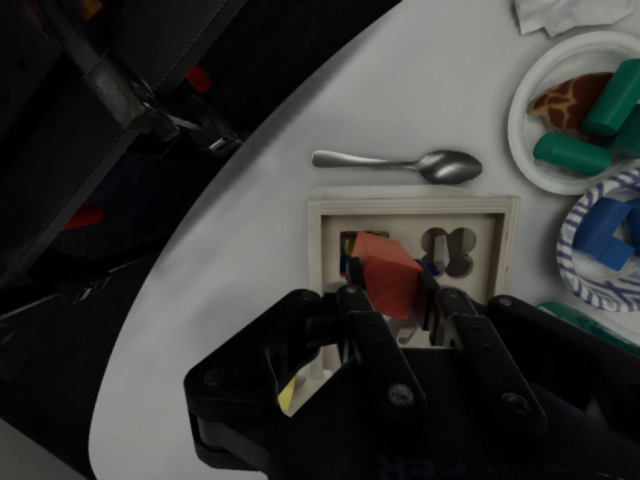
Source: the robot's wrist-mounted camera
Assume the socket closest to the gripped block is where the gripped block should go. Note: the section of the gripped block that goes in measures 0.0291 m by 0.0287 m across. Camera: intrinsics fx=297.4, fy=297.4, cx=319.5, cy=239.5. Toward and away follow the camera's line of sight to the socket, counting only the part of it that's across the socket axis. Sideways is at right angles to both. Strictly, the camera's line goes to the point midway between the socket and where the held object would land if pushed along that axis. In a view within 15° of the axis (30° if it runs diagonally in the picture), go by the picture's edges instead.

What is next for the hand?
Roll the gripped block 14.4 degrees counterclockwise, as seen from its tail end. Shift the gripped block 6 mm left. Then slide it straight in.

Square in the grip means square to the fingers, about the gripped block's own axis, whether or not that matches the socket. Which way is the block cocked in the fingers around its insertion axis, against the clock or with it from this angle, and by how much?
With the clock, 13.0°

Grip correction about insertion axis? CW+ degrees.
-13.0°
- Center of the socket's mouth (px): (363, 254)
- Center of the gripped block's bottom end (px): (372, 255)
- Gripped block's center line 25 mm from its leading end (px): (377, 266)
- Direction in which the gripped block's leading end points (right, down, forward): [0.04, -0.24, 0.97]
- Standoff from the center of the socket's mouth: 9 mm
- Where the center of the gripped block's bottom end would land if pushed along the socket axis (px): (370, 251)
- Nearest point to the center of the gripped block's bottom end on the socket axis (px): (365, 258)
